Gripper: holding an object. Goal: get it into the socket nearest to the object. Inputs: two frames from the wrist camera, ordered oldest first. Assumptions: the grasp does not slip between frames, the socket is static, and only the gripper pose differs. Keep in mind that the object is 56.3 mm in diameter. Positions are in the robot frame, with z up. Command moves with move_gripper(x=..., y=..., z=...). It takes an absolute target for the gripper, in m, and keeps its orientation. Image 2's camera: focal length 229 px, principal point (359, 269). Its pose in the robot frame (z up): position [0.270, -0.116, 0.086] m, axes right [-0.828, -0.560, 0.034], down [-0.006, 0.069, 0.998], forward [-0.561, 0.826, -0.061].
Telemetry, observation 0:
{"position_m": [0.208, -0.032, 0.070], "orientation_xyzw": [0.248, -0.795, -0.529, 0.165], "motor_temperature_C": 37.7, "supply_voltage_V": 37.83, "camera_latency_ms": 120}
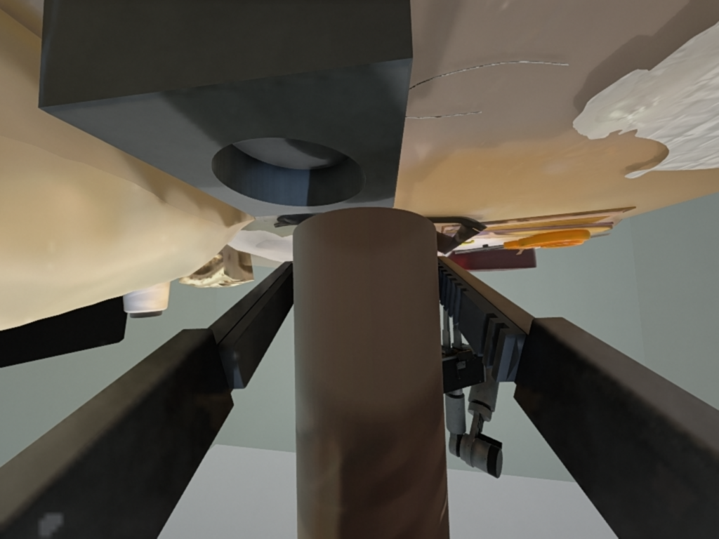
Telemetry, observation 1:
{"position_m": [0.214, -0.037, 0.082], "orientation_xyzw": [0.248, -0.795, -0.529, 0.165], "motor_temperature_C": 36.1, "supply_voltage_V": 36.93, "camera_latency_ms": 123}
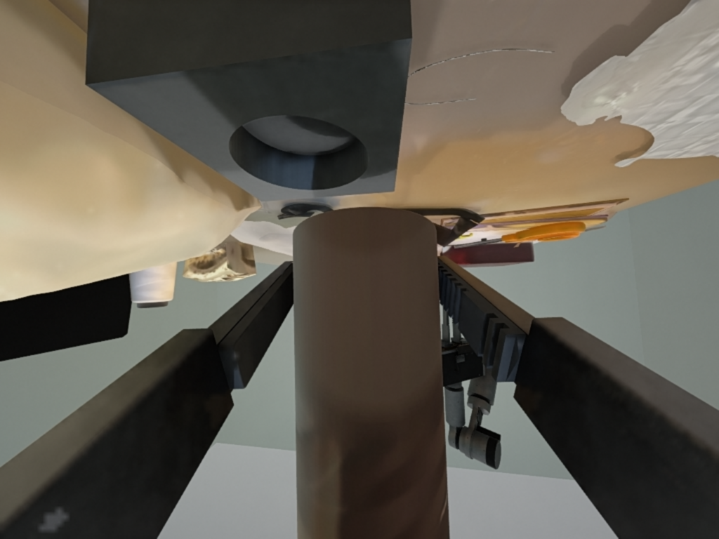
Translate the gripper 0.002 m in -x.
move_gripper(x=0.212, y=-0.037, z=0.082)
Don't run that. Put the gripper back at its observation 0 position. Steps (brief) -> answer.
Now at [0.214, -0.037, 0.082]
Move by [-0.006, 0.005, -0.012]
x: 0.214 - 0.006 = 0.208
y: -0.037 + 0.005 = -0.032
z: 0.082 - 0.012 = 0.070
So: move_gripper(x=0.208, y=-0.032, z=0.070)
